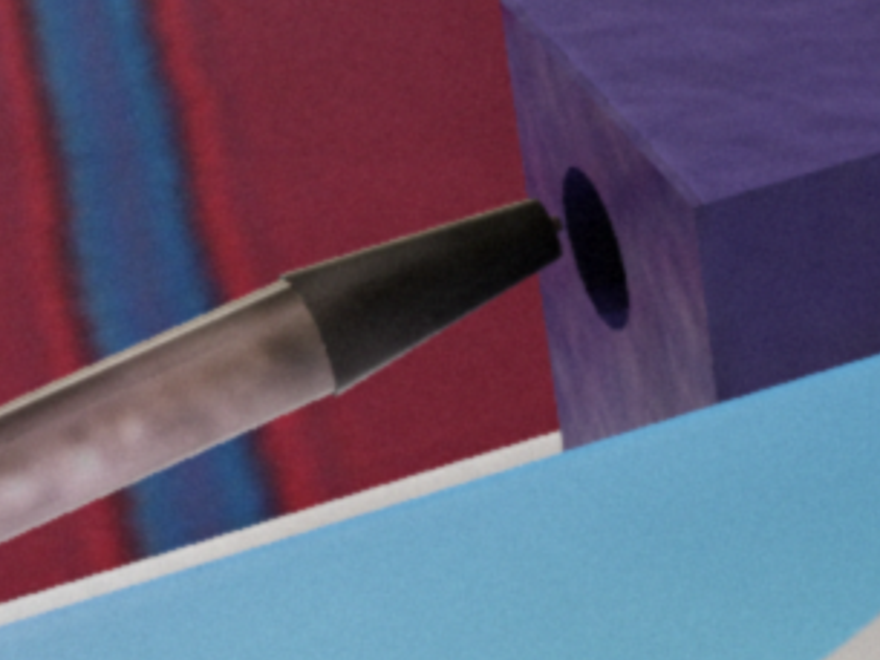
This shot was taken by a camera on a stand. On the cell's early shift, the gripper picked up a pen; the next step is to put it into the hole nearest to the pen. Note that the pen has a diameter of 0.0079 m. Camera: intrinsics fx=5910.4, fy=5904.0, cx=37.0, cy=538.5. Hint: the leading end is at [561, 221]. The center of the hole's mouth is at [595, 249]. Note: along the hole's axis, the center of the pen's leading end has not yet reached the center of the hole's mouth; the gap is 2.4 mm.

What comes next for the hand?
Swing the pen's tail end 8 degrees up in the image and 3 degrees closer to the camera, pivoting on its leading end. Shift the pen 2.2 mm down in the image and 3.1 mm farther from the camera. Then guide it straight in.
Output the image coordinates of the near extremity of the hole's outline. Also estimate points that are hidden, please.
[618, 242]
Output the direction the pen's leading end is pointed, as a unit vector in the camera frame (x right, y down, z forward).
[0.90, -0.41, 0.12]
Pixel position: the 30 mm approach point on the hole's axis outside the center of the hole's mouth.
[130, 387]
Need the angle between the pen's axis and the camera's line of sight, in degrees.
77
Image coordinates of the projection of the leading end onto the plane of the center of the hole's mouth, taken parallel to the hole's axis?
[598, 210]
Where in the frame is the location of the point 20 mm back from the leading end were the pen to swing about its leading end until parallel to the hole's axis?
[249, 313]
